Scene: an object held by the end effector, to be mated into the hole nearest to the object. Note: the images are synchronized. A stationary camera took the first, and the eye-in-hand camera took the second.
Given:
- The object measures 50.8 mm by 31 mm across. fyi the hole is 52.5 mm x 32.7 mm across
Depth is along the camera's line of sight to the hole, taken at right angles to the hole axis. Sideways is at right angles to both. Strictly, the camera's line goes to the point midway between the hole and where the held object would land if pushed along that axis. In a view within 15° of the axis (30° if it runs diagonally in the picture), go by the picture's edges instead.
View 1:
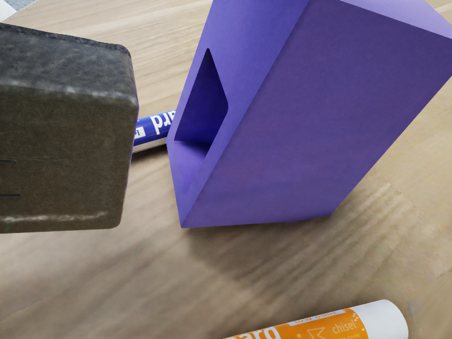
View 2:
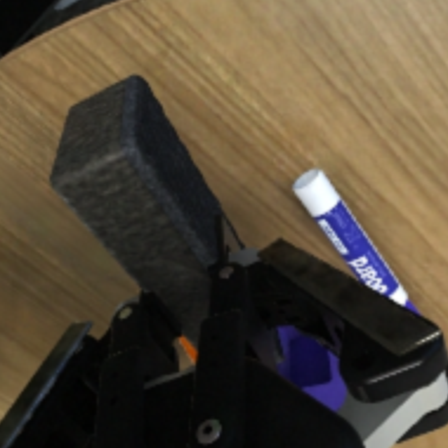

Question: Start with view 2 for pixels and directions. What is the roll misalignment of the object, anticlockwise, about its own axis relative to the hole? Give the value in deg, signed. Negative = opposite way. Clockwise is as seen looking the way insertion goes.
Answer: 10
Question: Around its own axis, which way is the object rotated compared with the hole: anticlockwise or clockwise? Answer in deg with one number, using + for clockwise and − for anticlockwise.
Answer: -10
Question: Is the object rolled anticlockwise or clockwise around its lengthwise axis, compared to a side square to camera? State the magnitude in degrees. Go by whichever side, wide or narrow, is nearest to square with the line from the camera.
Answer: 20° clockwise
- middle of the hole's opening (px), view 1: [195, 127]
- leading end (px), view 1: [126, 143]
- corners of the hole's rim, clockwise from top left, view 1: [208, 44], [230, 108], [184, 198], [173, 139]
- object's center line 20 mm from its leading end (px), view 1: [53, 138]
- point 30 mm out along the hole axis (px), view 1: [114, 121]
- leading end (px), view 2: [247, 330]
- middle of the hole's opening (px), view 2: [295, 340]
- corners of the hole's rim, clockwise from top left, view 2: [265, 306], [321, 292], [332, 382], [267, 394]
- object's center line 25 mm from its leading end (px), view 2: [226, 300]
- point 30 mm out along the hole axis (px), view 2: [274, 309]
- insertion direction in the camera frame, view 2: [0.43, 0.64, 0.64]
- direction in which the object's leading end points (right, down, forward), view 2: [0.41, 0.66, 0.63]
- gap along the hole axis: 28 mm
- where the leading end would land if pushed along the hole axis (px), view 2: [268, 357]
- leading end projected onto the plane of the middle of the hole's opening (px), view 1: [208, 147]
